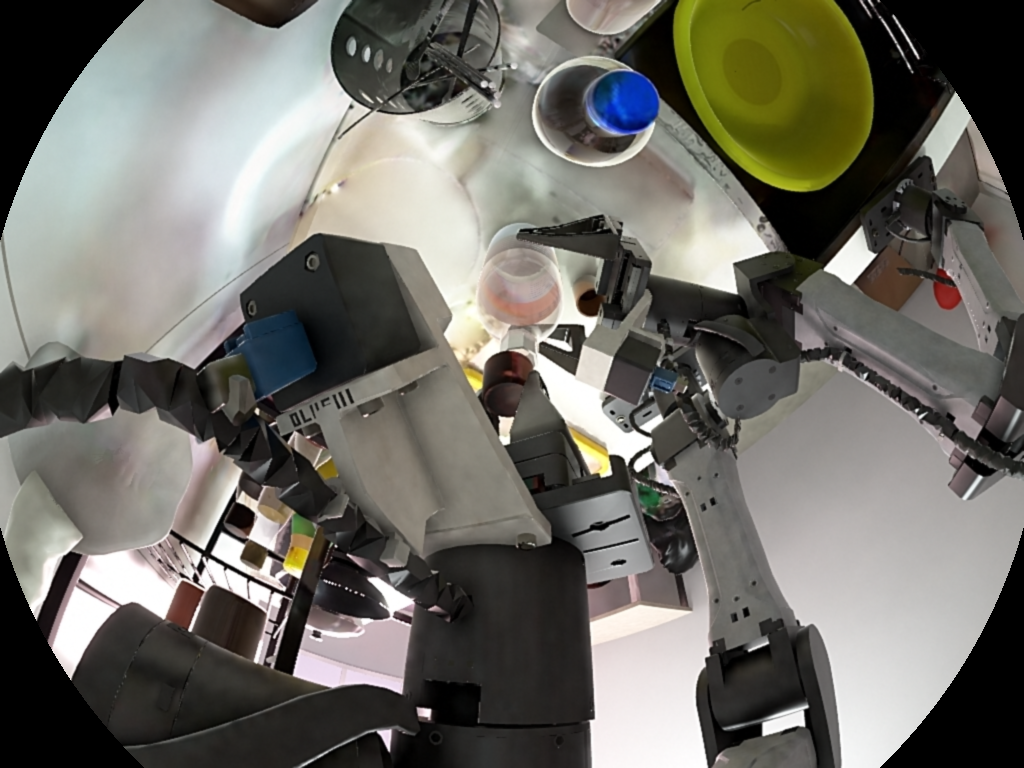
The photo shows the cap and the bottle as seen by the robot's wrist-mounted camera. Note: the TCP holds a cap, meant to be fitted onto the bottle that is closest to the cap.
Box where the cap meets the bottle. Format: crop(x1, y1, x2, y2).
crop(440, 310, 560, 430)
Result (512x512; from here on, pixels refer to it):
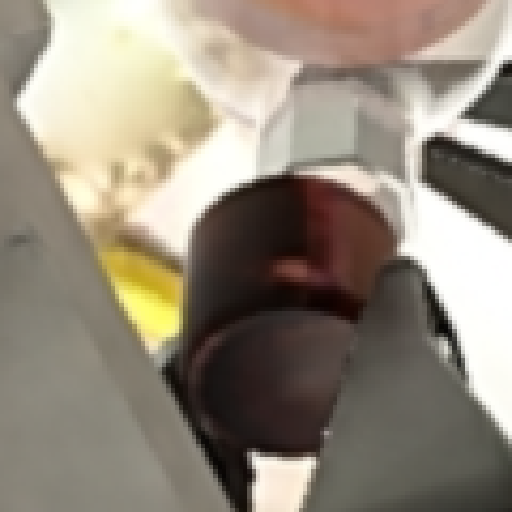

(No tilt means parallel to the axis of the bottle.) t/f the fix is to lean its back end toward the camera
true

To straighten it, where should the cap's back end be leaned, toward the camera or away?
It should be leaned toward the camera.
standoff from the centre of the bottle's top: 8.4 mm
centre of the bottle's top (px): x=334, y=224
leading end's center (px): x=292, y=258

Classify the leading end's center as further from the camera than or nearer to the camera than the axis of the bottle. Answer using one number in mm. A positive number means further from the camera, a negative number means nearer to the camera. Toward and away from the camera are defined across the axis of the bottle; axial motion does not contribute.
-0.2
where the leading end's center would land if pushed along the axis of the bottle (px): x=294, y=221
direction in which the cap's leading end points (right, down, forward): [0.00, -0.67, 0.74]
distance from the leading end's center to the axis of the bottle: 5.3 mm
